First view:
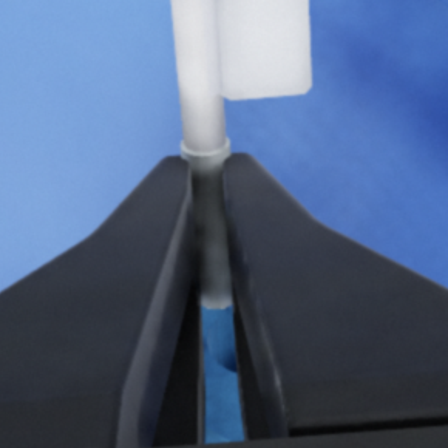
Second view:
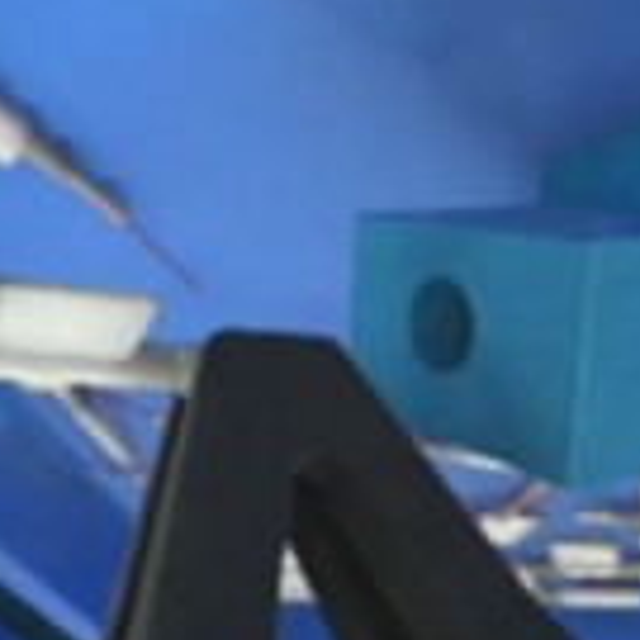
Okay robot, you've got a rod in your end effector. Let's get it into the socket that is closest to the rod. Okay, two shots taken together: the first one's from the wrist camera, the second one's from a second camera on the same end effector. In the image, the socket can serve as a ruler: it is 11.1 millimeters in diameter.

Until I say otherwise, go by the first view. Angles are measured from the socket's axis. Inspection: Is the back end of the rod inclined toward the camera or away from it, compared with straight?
The back end is inclined 13° away from the camera.

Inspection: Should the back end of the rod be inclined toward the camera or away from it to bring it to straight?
The back end should be inclined 13° toward the camera.

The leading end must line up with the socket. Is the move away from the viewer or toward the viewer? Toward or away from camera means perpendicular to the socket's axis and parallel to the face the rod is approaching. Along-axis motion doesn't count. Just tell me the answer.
away
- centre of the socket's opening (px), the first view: [254, 338]
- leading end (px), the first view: [217, 296]
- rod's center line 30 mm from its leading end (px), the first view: [199, 59]
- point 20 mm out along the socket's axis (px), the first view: [247, 222]
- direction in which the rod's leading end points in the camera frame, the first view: [0.03, 0.85, 0.53]
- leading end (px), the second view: [350, 380]
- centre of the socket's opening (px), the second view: [440, 324]
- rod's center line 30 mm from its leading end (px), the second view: [75, 358]
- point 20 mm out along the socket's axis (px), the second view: [291, 343]
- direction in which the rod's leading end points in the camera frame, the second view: [0.89, 0.04, 0.45]
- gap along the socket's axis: 11.8 mm
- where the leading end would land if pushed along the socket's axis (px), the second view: [433, 367]
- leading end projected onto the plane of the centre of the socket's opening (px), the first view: [222, 363]

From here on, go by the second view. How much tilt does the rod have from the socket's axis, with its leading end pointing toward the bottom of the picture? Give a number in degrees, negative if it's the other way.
12

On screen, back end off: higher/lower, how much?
Higher, 12°
